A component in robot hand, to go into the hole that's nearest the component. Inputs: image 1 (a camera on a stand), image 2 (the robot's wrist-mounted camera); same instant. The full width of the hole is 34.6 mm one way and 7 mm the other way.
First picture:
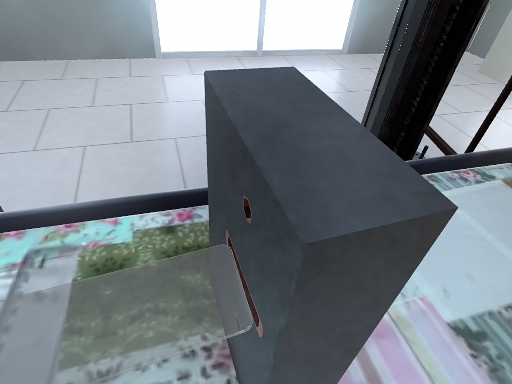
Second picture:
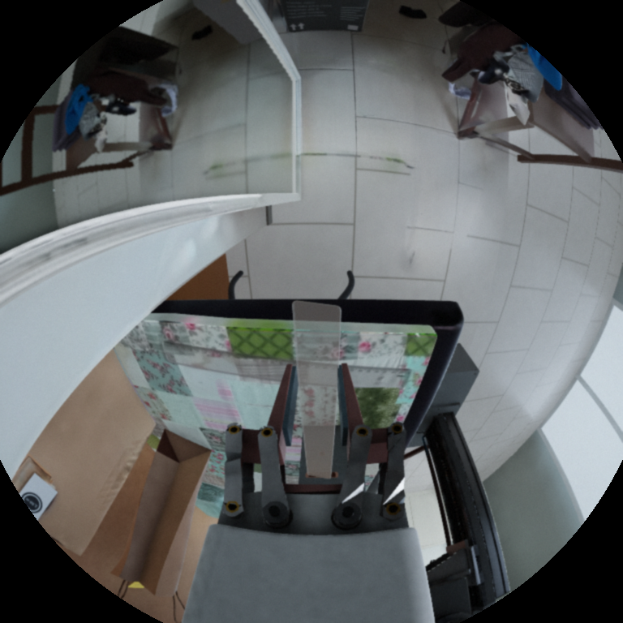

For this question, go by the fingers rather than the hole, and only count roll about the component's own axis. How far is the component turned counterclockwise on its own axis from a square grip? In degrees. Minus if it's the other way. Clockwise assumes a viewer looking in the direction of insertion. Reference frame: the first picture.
-13

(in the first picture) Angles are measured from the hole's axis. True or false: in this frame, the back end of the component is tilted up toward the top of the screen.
False

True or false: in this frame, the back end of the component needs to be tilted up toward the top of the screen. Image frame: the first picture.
True

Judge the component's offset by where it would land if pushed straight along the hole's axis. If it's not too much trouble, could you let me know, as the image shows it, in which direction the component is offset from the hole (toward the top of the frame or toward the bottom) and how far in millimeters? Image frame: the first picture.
Toward the bottom of the frame, 1.3 mm

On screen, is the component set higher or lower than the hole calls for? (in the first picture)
lower

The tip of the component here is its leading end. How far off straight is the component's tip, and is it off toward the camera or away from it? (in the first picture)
5°, toward the camera

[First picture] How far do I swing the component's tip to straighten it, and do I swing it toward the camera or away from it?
5°, away from the camera

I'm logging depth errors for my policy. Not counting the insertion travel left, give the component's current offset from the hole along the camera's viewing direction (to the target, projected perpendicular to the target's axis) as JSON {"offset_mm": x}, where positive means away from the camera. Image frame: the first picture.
{"offset_mm": -4.4}

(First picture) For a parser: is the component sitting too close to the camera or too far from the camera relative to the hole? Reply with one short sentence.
It is too close to the camera.

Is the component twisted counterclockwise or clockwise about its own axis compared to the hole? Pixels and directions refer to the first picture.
clockwise

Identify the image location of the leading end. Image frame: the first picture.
(241, 282)

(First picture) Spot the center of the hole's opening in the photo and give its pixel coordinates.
(241, 278)

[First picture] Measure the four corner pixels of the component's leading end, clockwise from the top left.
(229, 242), (255, 325), (254, 327), (229, 245)

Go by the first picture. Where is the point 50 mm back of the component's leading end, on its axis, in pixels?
(75, 330)

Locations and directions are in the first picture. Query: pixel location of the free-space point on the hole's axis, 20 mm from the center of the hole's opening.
(182, 293)

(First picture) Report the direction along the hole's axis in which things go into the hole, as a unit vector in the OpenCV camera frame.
[0.94, -0.16, 0.30]

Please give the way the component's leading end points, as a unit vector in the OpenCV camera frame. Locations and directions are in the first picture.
[0.95, -0.21, 0.23]

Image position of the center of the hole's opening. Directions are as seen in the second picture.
(321, 474)

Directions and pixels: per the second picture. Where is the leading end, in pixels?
(319, 476)

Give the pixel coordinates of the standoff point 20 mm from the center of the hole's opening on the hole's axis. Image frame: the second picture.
(321, 468)

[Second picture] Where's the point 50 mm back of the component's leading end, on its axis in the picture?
(318, 457)

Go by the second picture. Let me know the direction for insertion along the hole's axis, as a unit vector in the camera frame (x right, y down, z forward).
[0.05, 0.88, 0.47]

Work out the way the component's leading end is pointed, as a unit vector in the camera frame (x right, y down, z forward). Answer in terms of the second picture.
[0.03, 0.92, 0.40]

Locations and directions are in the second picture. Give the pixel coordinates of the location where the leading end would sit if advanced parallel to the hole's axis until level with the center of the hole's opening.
(319, 477)

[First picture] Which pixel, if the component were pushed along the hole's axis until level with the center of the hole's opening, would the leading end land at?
(245, 281)

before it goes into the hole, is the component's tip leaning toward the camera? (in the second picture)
yes
